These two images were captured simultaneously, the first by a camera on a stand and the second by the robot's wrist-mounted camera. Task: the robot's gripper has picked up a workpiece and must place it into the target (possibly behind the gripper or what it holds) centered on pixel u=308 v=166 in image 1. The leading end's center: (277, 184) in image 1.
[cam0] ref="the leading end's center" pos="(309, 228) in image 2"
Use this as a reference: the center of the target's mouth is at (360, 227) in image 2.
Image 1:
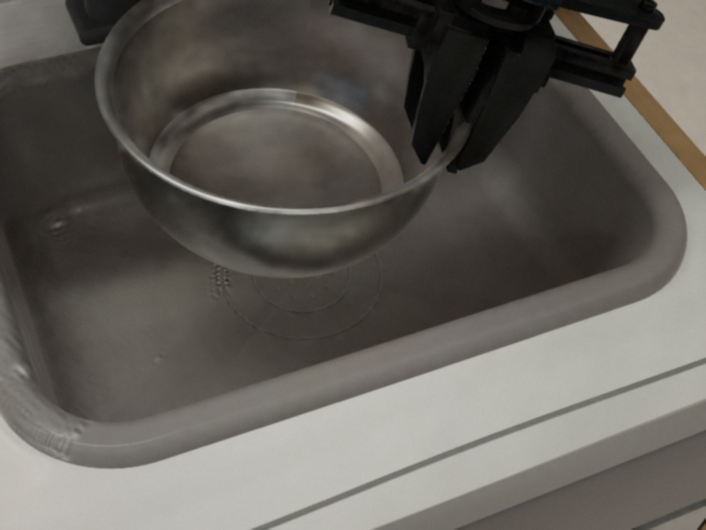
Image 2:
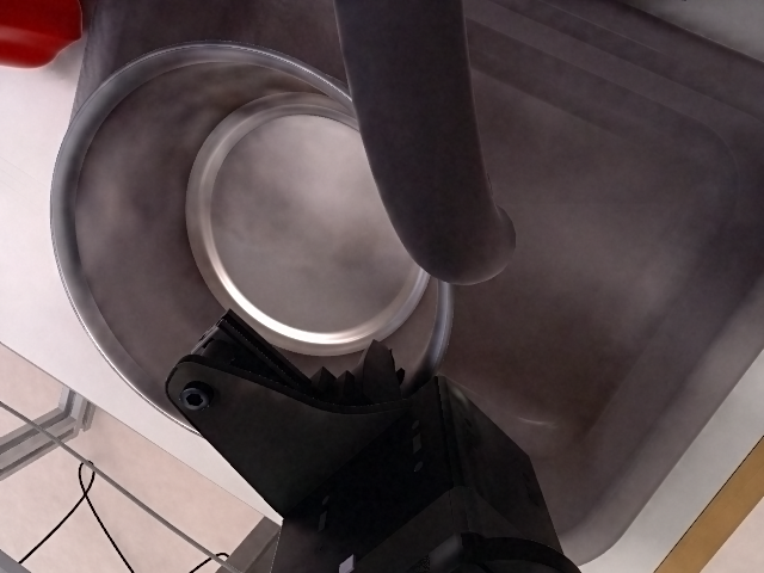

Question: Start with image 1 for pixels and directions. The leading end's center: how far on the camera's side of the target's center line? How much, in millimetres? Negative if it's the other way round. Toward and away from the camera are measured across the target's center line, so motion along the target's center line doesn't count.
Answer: +13
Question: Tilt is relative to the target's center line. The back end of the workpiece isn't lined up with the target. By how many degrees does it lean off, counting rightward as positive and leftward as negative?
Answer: +4°
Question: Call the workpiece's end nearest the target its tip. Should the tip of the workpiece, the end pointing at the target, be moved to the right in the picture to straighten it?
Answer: Yes
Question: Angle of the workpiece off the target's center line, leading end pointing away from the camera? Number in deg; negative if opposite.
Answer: +1
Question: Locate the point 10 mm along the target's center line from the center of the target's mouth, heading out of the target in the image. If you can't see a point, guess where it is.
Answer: (309, 146)
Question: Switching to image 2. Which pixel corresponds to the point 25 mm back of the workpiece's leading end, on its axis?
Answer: (276, 247)
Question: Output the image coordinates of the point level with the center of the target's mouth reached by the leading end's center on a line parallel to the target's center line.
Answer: (314, 227)
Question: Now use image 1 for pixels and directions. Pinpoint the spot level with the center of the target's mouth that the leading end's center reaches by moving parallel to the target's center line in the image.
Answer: (276, 191)
